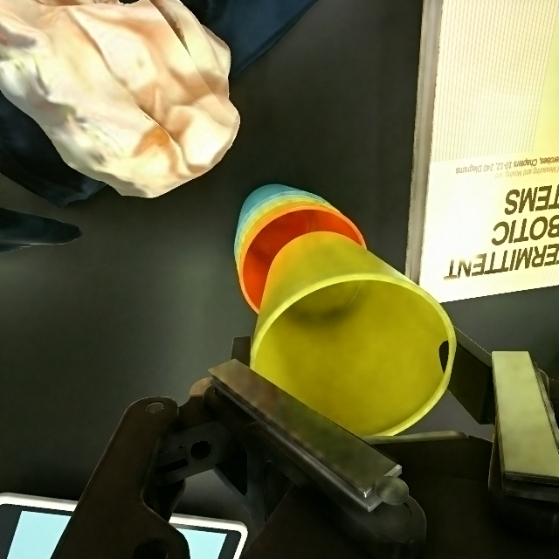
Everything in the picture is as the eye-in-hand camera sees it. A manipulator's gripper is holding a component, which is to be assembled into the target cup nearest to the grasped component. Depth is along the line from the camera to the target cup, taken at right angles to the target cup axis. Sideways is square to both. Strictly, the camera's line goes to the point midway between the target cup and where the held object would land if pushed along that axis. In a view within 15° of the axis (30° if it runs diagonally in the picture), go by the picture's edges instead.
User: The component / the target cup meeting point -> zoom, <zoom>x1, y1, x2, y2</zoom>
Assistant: <zoom>190, 150, 460, 420</zoom>
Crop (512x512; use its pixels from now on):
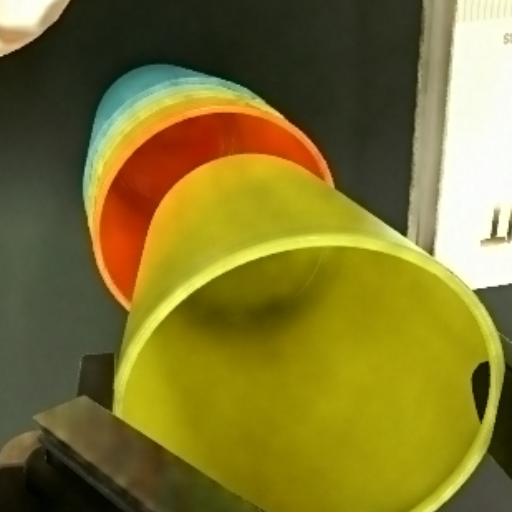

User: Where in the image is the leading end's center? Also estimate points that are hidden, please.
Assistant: (242, 241)

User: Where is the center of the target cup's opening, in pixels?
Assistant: (217, 228)

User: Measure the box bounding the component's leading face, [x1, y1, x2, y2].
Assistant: [154, 156, 329, 318]

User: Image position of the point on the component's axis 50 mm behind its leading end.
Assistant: (275, 328)

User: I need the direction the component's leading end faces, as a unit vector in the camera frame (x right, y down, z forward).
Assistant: [-0.07, -0.41, 0.91]

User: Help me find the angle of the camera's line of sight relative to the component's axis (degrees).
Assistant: 26 deg

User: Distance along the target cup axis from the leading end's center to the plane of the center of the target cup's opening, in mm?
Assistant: 13.5 mm

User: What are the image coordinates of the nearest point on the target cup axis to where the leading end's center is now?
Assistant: (228, 246)

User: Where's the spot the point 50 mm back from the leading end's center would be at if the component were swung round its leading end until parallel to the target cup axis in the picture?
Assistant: (297, 326)

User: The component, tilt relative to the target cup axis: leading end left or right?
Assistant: Right

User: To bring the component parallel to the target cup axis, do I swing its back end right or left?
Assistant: Right

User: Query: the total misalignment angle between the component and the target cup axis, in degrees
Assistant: 6 deg
